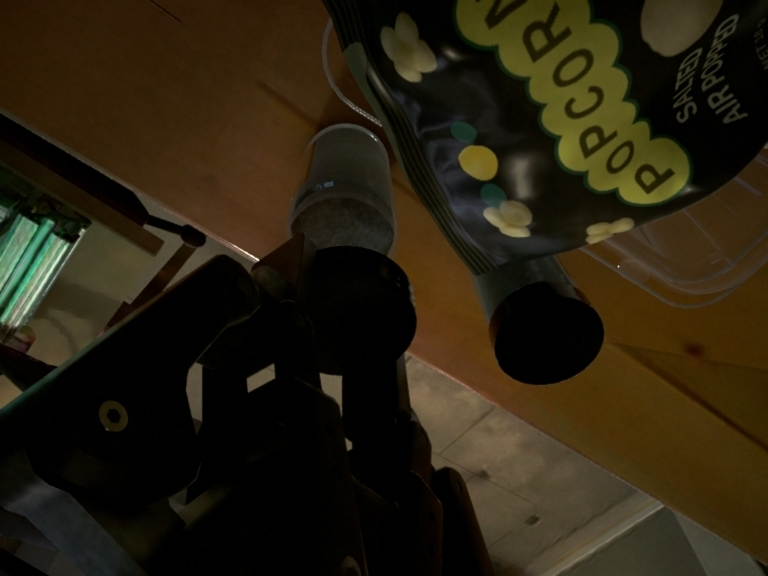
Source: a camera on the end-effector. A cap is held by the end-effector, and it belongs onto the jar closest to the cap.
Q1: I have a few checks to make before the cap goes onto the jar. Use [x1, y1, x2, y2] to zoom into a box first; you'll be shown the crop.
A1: [260, 140, 500, 380]
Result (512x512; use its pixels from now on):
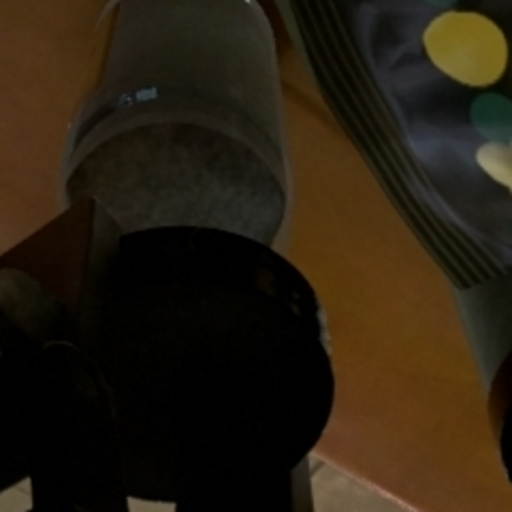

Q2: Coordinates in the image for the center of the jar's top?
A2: (175,209)

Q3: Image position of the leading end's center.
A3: (183,344)

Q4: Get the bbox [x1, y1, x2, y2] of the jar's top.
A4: [71, 111, 279, 299]

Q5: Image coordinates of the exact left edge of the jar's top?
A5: (68,204)

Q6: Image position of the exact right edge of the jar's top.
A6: (281,214)

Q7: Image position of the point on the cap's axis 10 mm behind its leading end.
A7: (182,388)

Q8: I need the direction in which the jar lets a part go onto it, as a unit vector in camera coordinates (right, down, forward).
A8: [-0.04, -0.52, 0.85]

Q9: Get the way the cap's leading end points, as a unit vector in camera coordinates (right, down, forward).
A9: [-0.05, -0.62, 0.78]

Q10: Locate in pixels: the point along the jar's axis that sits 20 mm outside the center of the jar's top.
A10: (172,265)

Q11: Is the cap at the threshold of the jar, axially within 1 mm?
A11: no

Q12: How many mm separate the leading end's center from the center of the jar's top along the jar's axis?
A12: 32.4 mm

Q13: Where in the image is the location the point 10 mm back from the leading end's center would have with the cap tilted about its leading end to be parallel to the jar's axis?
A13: (181,382)

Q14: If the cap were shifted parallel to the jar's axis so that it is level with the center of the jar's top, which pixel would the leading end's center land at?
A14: (186,244)

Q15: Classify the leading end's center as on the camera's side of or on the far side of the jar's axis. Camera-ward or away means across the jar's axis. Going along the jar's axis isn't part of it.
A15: far side

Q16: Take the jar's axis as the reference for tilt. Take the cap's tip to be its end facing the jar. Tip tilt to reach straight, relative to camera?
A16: 7° away from the camera.

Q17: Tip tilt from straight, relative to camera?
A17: 7° toward the camera.

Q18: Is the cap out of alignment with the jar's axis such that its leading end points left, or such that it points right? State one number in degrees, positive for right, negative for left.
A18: -1
